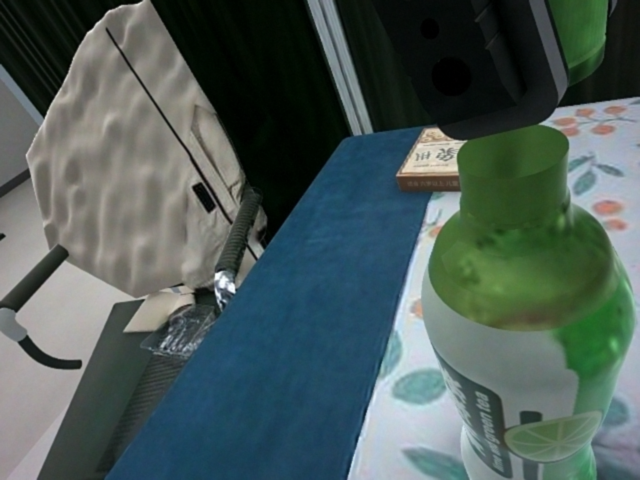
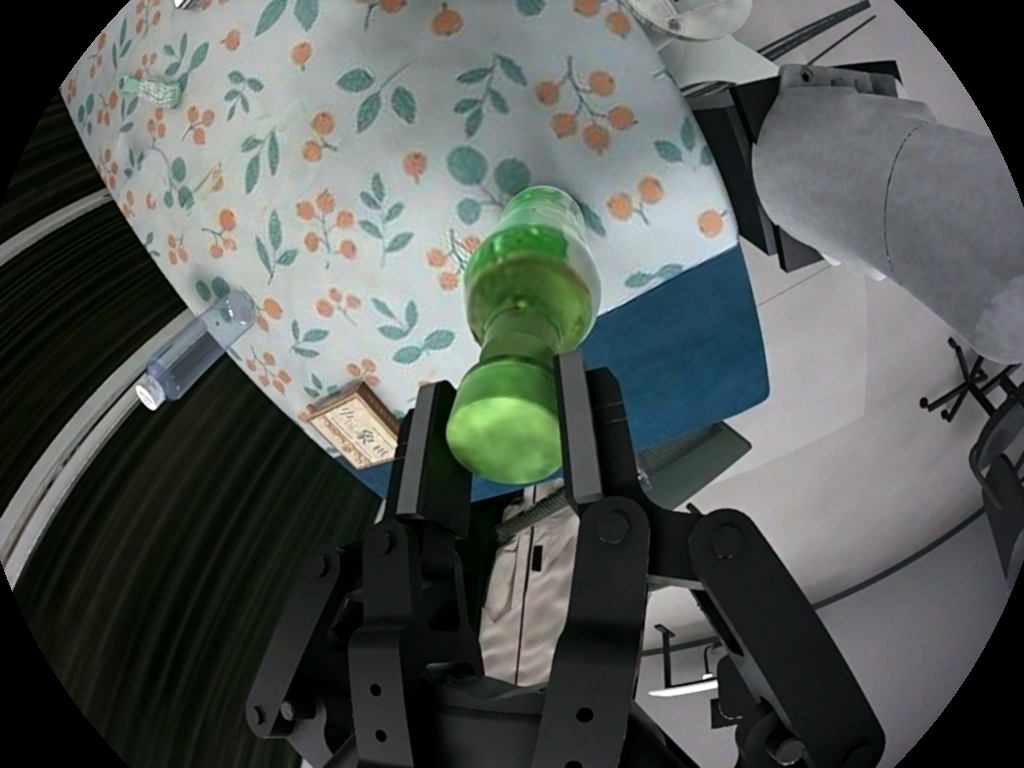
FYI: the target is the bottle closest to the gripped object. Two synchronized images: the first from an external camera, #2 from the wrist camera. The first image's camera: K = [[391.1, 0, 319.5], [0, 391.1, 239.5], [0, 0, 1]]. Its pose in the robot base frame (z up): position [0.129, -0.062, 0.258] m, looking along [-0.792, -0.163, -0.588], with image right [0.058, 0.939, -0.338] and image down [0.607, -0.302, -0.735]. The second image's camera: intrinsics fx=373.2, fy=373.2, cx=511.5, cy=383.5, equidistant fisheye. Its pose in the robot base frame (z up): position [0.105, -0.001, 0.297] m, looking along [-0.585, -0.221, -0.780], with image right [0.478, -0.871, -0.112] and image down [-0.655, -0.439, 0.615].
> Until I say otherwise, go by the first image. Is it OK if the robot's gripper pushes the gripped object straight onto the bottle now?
No. Shift the gripped object 2 mm to the left and 3 mm further from the camera. Then push it straight on.

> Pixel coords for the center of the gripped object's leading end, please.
[515, 69]

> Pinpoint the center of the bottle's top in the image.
[509, 148]

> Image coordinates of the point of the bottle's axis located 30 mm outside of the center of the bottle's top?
[501, 21]

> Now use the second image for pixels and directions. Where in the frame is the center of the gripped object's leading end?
[514, 401]

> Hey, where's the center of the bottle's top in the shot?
[517, 367]

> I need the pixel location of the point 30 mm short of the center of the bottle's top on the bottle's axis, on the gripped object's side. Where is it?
[505, 435]

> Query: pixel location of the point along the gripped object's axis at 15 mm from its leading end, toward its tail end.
[507, 441]

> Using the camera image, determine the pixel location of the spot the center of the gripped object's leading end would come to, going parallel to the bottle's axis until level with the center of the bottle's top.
[521, 358]

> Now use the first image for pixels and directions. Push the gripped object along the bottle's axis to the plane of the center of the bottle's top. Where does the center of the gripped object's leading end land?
[518, 154]
